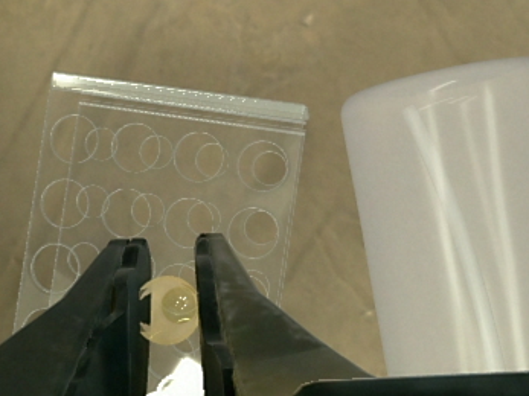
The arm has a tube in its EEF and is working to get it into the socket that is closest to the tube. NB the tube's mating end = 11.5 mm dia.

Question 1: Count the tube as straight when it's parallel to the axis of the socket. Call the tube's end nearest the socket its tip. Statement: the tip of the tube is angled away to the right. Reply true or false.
false
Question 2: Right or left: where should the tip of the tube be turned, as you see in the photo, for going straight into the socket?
right
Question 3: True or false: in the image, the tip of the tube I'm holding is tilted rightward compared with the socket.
False
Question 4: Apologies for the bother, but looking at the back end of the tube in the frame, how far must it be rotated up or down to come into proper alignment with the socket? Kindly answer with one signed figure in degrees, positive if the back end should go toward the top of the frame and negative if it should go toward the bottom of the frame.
-8°
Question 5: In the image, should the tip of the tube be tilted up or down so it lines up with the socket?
up
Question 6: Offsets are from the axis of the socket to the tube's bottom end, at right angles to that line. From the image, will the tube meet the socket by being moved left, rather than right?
Yes
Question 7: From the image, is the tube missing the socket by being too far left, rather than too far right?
No
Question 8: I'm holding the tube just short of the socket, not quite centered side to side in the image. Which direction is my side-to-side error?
Rightward.
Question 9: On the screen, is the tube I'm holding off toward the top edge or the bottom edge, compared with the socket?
bottom
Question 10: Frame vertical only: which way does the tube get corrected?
Toward the top
